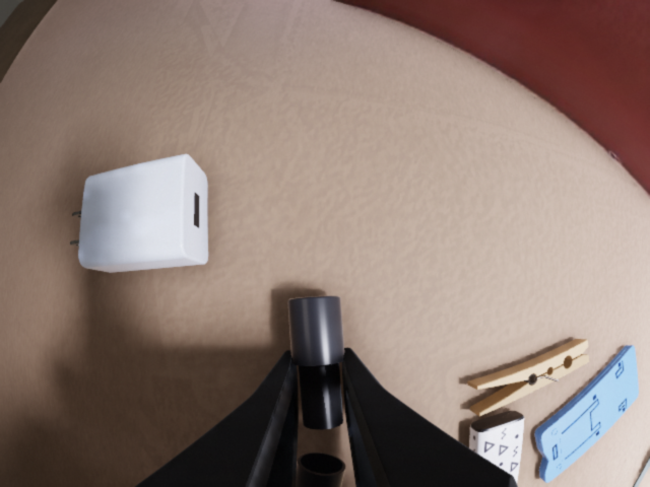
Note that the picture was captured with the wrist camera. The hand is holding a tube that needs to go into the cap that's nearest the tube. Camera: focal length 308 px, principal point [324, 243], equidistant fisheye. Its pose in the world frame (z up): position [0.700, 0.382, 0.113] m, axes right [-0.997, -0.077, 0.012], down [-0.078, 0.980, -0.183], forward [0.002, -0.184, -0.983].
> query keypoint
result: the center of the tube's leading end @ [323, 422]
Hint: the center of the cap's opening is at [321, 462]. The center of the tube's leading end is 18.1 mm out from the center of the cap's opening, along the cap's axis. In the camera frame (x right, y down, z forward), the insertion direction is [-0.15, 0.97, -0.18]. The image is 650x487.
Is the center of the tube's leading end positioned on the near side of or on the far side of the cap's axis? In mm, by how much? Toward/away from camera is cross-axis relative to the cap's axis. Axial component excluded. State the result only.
2.7 mm to the near side

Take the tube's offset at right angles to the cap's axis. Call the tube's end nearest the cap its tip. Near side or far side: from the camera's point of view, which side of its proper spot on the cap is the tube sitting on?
Near side

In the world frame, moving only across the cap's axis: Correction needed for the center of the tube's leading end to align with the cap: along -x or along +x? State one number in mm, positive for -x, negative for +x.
+2.2

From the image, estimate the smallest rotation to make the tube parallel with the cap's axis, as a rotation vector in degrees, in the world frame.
[-2, 0, -12]

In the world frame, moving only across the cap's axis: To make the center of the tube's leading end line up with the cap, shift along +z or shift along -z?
-z

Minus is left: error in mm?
-2.0 mm

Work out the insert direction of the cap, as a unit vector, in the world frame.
[0.07, 1.00, 0.00]

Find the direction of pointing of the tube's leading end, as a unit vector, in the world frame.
[-0.14, 0.99, 0.04]

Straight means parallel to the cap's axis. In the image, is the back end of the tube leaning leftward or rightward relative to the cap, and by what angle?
Leftward, 13°
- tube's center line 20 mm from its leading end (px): [318, 367]
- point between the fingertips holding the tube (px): [319, 362]
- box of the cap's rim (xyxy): [300, 453, 342, 473]
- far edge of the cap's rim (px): [323, 453]
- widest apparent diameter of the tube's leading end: 40 px
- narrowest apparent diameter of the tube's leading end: 13 px
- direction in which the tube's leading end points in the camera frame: [0.07, 0.97, -0.22]
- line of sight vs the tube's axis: 70 deg
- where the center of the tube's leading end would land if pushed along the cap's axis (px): [315, 465]
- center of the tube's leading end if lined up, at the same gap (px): [329, 420]
